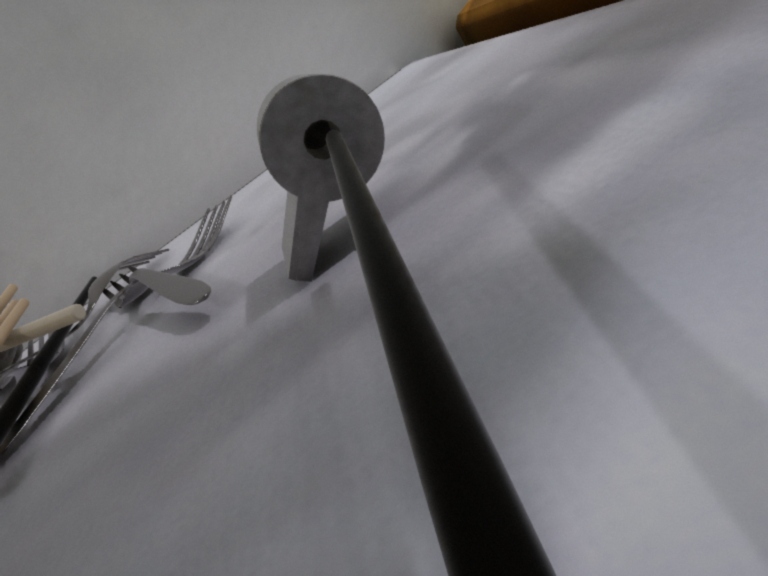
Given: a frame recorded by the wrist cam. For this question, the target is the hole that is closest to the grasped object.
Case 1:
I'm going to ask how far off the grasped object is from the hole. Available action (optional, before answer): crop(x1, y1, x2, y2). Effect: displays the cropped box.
crop(270, 90, 380, 200)
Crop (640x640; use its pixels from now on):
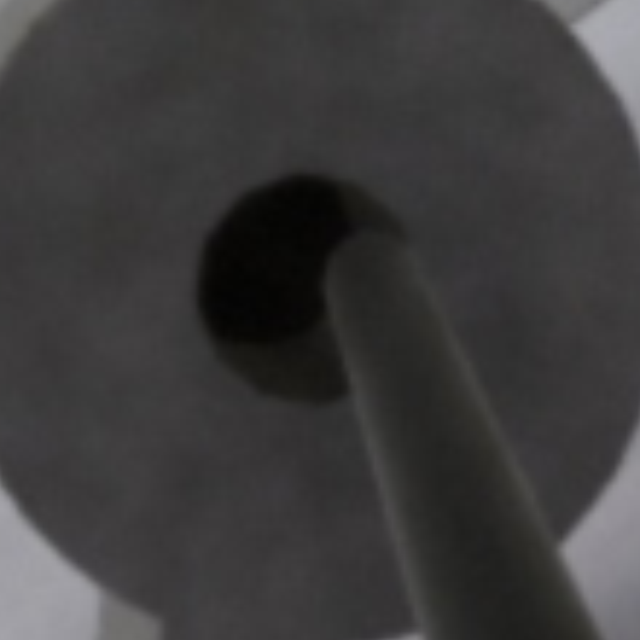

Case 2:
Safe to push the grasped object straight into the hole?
Not yet. Swing the grasped object's back end 3° right and 7° up in the image, pivoting on its leading end. Then slide it straight in.
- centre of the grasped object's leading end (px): (371, 277)
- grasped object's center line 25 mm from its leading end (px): (419, 404)
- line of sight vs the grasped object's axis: 12°

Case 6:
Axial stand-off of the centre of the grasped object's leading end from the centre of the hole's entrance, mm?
Hard to tell when looking along the axis: probably 0 to 13 mm. A look from the side would help.
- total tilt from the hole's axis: 7°
